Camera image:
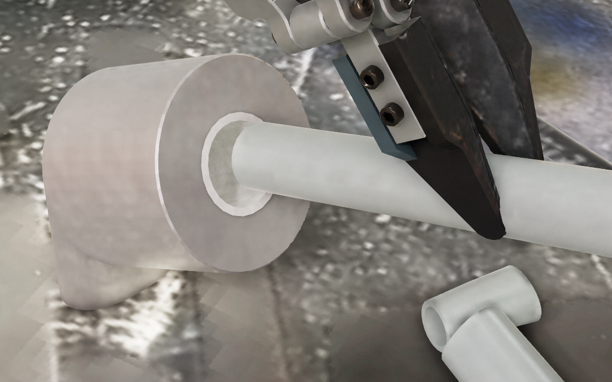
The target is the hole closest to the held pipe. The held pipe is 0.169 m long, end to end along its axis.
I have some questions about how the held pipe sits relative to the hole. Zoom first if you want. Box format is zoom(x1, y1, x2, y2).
zoom(100, 10, 460, 370)
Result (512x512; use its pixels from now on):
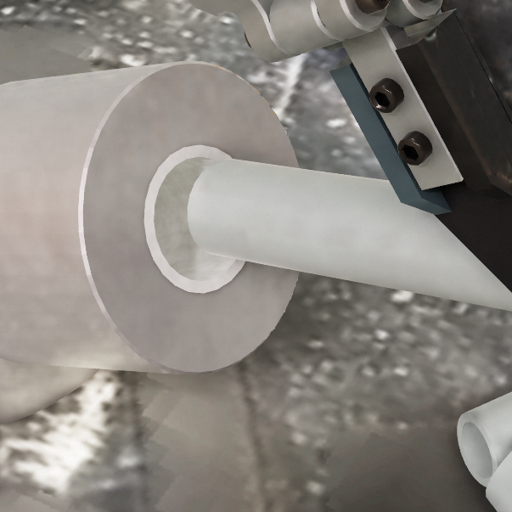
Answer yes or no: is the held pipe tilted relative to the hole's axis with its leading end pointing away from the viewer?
no
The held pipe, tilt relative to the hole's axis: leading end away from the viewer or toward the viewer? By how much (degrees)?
toward, 5°
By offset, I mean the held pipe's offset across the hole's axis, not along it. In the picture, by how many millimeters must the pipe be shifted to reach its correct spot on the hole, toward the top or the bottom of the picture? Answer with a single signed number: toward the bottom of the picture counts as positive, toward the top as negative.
+2.4 mm
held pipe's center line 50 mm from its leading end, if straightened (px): [409, 199]
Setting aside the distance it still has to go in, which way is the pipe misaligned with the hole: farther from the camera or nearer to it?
Farther
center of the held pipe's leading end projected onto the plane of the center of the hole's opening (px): [208, 206]
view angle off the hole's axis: 44°
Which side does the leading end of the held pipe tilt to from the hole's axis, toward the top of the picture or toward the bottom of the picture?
up
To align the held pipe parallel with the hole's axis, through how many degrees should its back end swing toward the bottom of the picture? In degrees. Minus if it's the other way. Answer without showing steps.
-8
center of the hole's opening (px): [202, 218]
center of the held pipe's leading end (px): [221, 205]
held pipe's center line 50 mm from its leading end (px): [422, 238]
